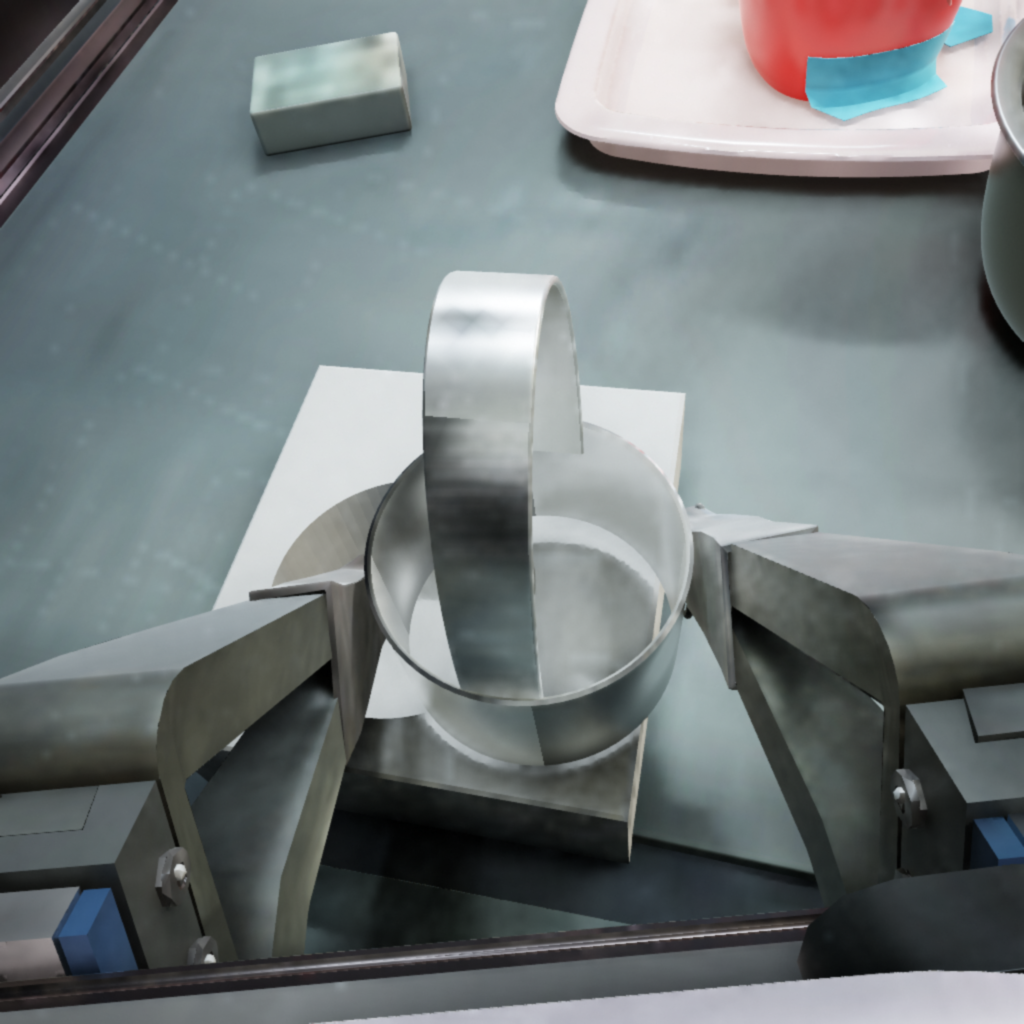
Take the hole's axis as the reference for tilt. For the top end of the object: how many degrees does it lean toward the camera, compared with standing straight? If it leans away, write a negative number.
+3.9°
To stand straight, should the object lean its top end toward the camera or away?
away
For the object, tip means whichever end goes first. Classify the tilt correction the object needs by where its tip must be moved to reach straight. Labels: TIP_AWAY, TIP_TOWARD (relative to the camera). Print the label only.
TIP_TOWARD
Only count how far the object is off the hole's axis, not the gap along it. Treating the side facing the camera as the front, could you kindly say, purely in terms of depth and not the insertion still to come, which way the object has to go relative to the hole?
Toward the back
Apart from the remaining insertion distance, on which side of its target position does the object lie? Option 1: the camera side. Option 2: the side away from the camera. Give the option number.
1
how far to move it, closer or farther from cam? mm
farther, 19.8 mm
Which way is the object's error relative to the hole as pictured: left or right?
Right
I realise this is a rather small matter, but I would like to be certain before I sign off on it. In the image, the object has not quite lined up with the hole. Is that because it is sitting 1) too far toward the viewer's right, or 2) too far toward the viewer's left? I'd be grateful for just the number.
1
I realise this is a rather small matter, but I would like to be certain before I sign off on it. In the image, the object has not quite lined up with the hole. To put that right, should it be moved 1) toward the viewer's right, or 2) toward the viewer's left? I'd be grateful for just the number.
2
